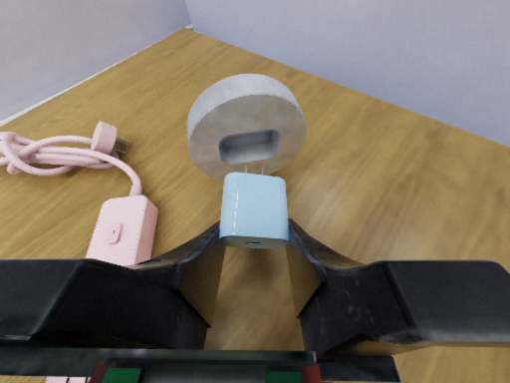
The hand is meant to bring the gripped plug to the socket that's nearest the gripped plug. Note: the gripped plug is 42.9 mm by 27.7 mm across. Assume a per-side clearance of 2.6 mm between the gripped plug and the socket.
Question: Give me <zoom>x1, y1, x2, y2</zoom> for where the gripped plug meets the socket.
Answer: <zoom>150, 90, 330, 270</zoom>
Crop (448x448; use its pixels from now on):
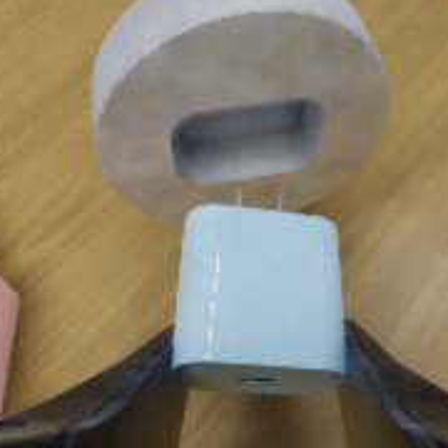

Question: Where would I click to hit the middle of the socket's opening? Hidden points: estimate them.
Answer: (248, 144)

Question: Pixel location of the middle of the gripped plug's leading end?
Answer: (259, 190)

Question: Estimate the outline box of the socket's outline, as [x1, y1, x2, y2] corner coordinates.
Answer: [171, 98, 324, 184]

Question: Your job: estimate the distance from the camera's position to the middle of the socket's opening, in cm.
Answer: 16.5 cm

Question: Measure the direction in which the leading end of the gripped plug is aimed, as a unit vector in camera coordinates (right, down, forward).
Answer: [0.01, -0.88, 0.48]

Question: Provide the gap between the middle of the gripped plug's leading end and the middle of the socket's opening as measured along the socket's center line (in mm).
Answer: 16.7 mm

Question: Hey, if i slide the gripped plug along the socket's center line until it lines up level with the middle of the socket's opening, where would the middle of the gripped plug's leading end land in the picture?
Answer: (248, 150)

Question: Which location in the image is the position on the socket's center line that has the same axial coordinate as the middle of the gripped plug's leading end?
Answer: (260, 185)

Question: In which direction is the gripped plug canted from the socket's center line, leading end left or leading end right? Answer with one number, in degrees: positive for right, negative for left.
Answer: +13

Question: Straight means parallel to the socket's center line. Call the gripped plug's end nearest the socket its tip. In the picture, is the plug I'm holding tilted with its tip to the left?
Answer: No

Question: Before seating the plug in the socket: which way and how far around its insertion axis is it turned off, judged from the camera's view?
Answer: clockwise 10°

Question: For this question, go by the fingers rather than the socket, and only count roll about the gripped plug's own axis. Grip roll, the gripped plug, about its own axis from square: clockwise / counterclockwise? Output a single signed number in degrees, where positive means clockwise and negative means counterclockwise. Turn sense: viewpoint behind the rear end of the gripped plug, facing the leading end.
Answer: +14

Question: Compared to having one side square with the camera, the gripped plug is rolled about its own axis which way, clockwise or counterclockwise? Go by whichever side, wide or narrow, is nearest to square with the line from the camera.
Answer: Clockwise

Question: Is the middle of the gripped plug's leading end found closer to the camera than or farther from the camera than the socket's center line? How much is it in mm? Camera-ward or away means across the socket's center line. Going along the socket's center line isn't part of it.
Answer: Farther, 2.3 mm
